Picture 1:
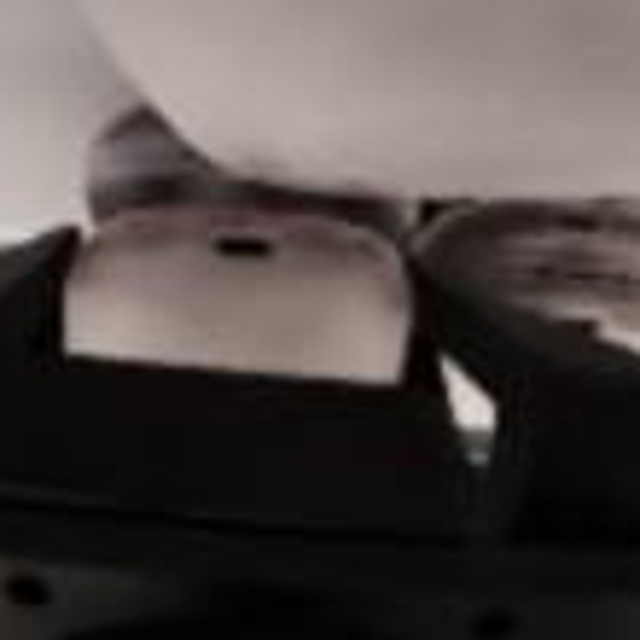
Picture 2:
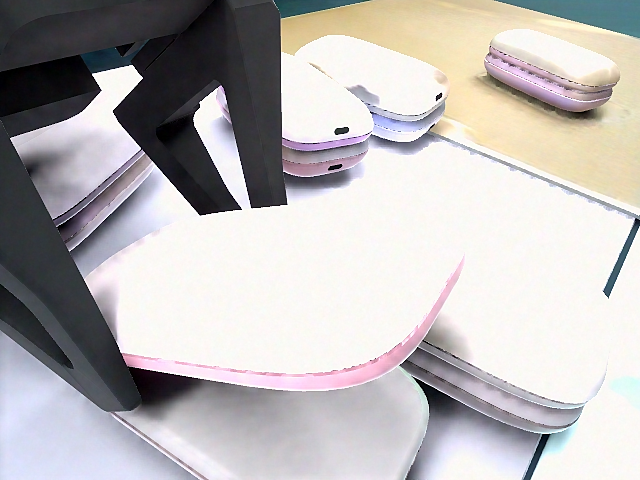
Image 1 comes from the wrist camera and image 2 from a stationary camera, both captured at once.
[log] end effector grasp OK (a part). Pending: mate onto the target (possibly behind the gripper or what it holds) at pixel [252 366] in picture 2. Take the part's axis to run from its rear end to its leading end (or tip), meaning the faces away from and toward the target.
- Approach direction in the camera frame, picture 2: [-0.14, 0.79, 0.60]
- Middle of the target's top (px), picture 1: [245, 263]
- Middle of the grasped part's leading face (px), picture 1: [230, 393]
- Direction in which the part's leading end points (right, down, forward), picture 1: [0.06, -0.66, 0.75]
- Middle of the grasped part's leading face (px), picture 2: [258, 303]
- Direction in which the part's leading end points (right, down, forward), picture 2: [0.29, 0.89, 0.34]

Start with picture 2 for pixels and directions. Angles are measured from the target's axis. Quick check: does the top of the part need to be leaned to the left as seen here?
No.

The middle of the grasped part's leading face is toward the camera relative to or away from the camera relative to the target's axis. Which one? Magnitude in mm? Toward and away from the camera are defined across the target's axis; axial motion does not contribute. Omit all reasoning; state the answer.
1 mm toward
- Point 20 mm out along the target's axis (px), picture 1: [237, 367]

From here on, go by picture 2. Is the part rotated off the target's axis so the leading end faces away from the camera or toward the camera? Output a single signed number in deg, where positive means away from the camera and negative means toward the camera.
-18

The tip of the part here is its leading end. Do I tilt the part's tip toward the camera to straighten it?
No.
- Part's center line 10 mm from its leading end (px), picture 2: [244, 266]
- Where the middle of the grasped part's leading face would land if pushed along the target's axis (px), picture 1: [242, 264]
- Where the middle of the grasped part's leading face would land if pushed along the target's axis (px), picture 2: [252, 369]

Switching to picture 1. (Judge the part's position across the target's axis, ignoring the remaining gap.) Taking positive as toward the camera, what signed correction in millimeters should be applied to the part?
+1 mm

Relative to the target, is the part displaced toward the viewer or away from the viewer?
Away from the viewer

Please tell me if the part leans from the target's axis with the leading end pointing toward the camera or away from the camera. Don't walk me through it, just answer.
Away
